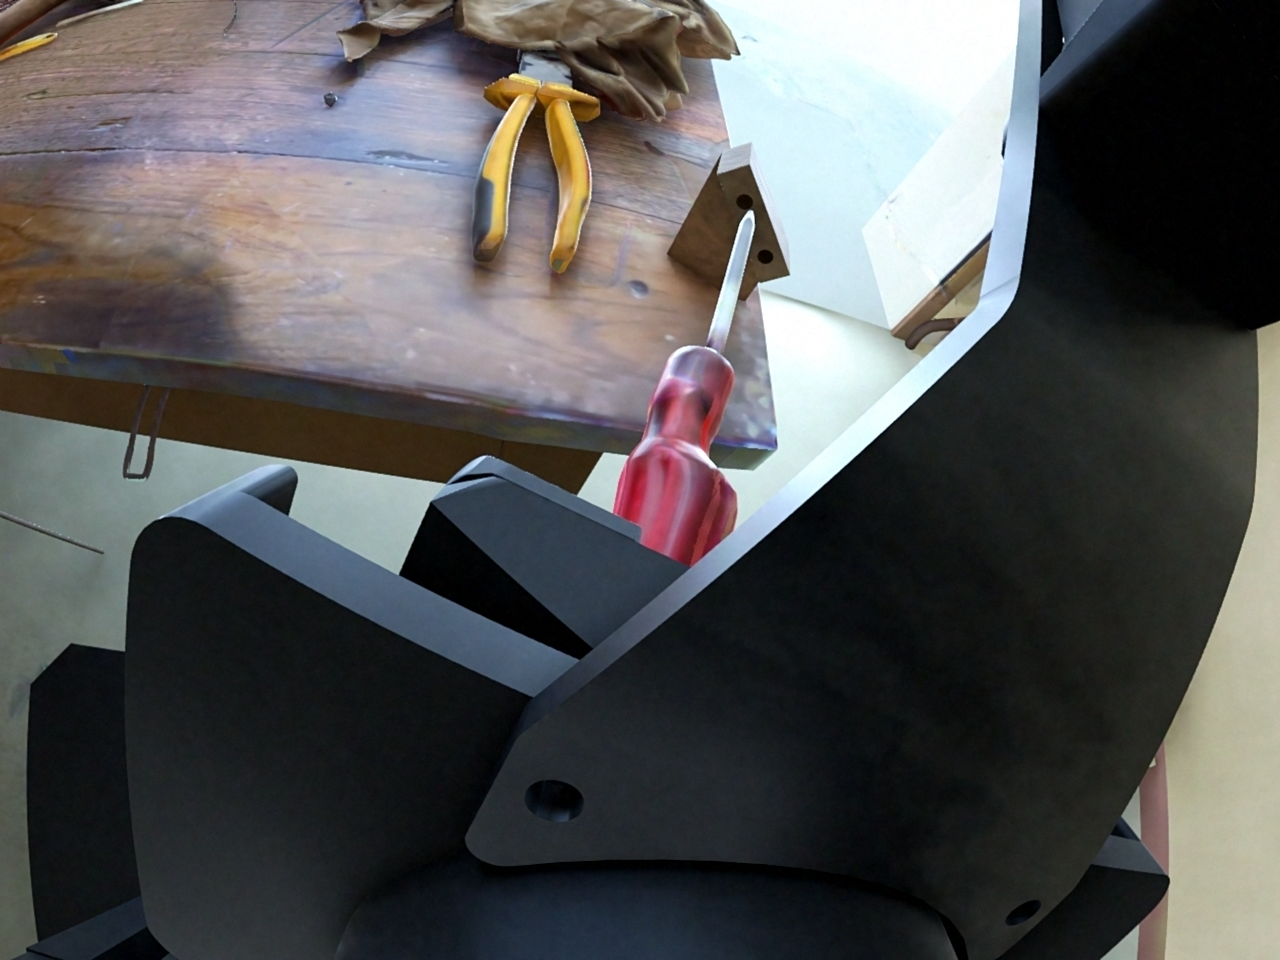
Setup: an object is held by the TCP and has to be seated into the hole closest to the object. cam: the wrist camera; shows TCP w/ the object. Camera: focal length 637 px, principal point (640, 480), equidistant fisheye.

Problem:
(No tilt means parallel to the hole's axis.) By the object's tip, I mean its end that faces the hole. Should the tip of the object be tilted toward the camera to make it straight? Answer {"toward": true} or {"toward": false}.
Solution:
{"toward": false}

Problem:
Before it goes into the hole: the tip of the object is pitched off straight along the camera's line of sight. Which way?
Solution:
Toward the lens

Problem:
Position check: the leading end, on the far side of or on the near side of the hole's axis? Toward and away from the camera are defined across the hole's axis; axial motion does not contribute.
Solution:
far side

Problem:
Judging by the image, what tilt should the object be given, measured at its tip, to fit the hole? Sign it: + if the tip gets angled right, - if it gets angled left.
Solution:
-6°

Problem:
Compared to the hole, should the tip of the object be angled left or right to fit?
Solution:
Left.

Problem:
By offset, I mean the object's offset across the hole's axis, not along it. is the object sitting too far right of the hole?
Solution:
yes

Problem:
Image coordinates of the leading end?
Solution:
(750, 212)

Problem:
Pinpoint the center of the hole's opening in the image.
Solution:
(744, 202)

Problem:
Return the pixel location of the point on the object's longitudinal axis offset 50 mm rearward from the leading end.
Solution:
(730, 278)

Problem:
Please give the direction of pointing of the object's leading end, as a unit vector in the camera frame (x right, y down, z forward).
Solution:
[0.27, -0.77, 0.59]

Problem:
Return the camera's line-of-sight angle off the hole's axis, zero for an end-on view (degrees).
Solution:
19°

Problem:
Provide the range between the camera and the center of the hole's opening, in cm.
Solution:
26.4 cm

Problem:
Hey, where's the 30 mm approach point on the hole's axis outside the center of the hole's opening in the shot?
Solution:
(741, 228)

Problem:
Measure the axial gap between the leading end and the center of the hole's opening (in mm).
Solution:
4.7 mm

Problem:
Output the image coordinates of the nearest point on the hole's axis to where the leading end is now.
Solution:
(744, 205)

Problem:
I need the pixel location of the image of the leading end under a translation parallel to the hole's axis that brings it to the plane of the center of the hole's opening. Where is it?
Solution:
(751, 208)

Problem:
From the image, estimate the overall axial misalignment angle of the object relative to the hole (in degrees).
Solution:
9°
